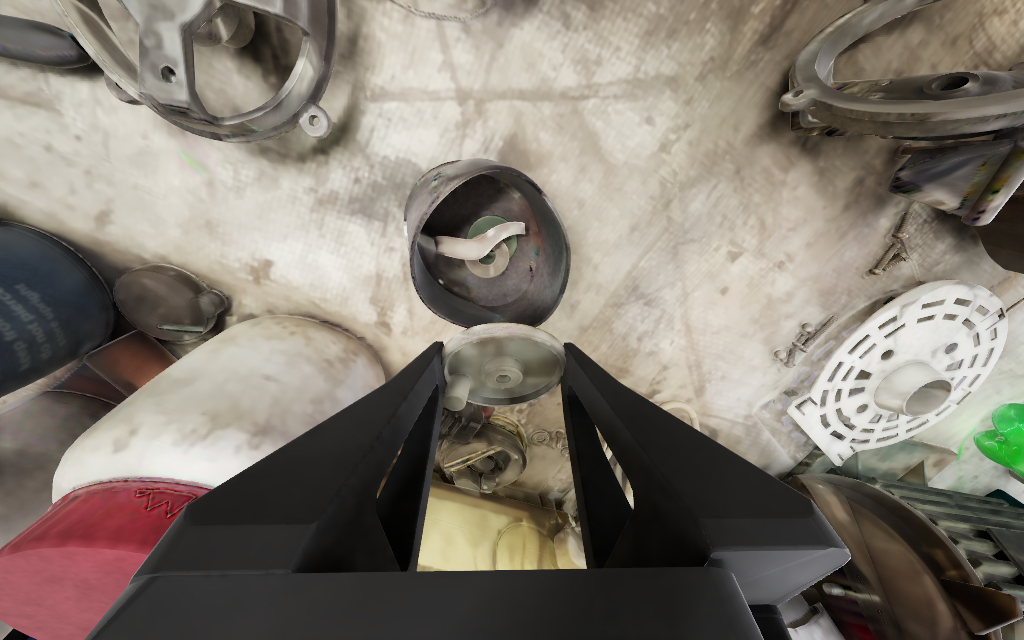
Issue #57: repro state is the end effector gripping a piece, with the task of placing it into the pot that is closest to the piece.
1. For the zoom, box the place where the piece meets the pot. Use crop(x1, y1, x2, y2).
crop(260, 60, 690, 490)
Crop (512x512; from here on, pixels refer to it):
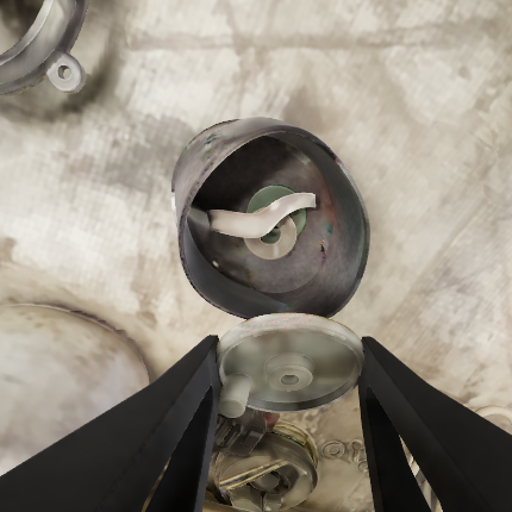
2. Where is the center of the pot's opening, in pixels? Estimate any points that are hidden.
x=280, y=241
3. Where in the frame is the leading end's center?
x=289, y=359
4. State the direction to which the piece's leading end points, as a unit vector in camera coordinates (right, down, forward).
[-0.04, -0.72, 0.69]
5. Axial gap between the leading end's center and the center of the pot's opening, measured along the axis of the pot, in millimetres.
40.1 mm
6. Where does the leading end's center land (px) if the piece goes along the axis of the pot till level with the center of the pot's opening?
x=285, y=299
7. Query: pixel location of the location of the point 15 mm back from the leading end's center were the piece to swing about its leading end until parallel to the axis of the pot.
x=292, y=391
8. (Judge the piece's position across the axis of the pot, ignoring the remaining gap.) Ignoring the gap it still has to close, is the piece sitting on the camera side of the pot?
No
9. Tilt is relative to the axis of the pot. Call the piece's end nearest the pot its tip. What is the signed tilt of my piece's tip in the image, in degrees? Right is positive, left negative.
3°
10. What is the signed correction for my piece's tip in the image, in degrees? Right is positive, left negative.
-3°
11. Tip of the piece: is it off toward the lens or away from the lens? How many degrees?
Toward the lens, 18°
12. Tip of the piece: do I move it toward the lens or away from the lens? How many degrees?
Away from the lens, 18°
